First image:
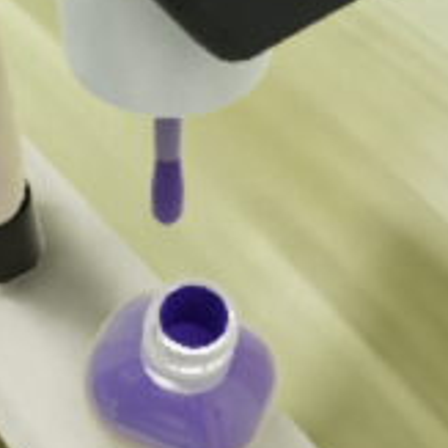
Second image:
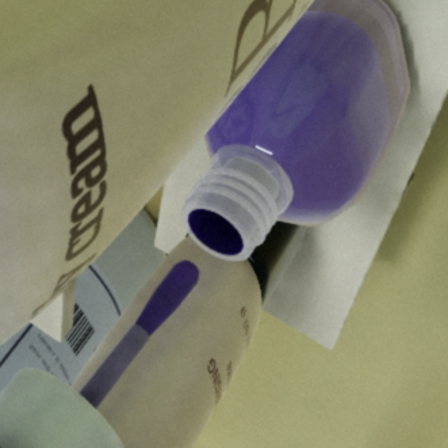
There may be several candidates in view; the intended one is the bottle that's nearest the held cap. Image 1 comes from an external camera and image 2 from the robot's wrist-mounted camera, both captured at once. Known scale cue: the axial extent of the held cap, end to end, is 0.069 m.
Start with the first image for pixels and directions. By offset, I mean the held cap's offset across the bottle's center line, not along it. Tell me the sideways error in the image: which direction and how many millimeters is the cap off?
Left, 4.9 mm
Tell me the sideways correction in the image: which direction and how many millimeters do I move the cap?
Right, 4.9 mm
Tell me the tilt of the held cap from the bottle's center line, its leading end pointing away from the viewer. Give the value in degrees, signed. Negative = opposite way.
+2
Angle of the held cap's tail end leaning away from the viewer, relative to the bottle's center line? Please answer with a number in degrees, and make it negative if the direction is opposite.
-2
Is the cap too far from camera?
Yes
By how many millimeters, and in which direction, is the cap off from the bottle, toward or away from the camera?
6.7 mm away from the camera
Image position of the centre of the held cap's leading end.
[167, 215]
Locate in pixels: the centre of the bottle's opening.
[193, 315]
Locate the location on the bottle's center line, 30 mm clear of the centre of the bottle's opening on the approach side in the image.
[219, 177]
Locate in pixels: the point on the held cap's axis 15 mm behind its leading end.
[167, 135]
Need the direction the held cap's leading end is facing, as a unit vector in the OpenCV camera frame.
[0.06, 0.48, 0.87]
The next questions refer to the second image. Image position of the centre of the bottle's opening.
[214, 232]
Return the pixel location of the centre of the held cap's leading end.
[190, 267]
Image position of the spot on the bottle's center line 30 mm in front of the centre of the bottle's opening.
[110, 385]
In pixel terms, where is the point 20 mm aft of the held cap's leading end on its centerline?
[107, 375]
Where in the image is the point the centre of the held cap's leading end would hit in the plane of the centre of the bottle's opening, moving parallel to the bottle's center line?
[232, 206]
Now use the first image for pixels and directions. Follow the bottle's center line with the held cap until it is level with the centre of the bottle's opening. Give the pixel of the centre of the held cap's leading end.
[163, 266]
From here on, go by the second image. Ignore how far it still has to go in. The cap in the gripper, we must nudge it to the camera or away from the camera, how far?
Away from the camera, 8.3 mm.
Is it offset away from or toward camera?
Toward
